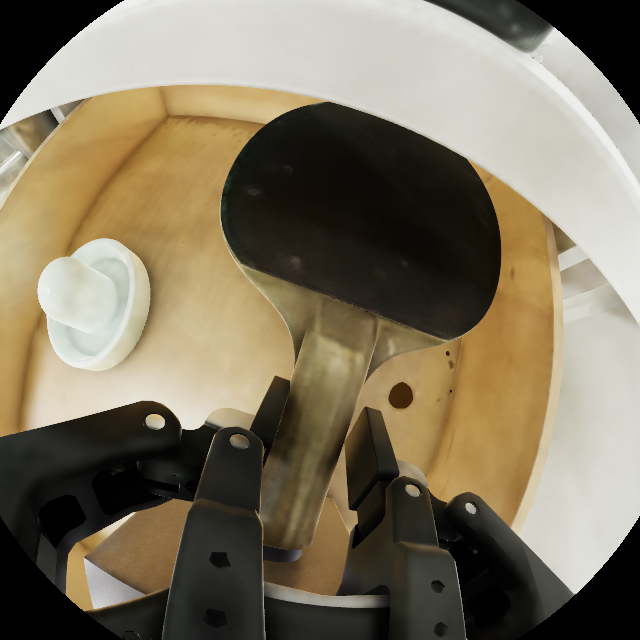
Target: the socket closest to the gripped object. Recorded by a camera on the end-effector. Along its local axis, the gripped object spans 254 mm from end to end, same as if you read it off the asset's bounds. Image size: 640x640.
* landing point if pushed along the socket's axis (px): (267,544)
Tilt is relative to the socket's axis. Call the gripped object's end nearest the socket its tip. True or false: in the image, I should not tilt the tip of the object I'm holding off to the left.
True
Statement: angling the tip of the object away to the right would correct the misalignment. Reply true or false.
true
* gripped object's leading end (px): (272,531)
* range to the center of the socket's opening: 12.7 cm
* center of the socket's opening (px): (262,540)
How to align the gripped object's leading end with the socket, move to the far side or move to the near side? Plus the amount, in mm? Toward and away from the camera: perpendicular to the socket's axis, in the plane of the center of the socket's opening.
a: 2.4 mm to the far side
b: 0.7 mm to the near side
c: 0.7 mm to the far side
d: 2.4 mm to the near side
a
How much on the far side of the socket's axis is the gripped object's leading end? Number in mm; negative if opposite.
-2.4
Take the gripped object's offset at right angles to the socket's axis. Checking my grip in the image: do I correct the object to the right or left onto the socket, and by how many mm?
Left, 2.6 mm
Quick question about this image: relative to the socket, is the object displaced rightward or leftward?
It's displaced rightward.
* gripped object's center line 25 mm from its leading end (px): (289,484)
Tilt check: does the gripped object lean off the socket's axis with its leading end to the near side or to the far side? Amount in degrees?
0°
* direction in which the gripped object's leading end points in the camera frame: [-0.32, 0.92, -0.24]
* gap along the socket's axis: 8.2 mm
